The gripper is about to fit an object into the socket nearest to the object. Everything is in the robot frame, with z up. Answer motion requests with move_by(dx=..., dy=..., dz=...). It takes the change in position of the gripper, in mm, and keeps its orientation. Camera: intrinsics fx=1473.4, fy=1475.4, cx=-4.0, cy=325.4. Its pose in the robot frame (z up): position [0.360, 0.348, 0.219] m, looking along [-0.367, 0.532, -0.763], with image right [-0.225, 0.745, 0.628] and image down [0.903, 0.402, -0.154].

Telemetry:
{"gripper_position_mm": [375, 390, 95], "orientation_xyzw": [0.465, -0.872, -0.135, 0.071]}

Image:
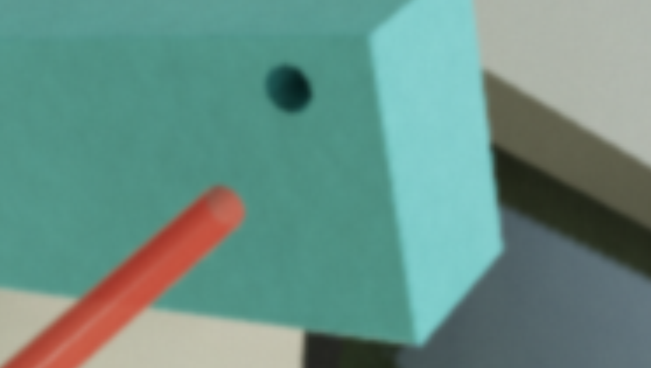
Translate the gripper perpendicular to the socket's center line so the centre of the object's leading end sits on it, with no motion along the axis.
move_by(dx=-3, dy=-4, dz=-5)
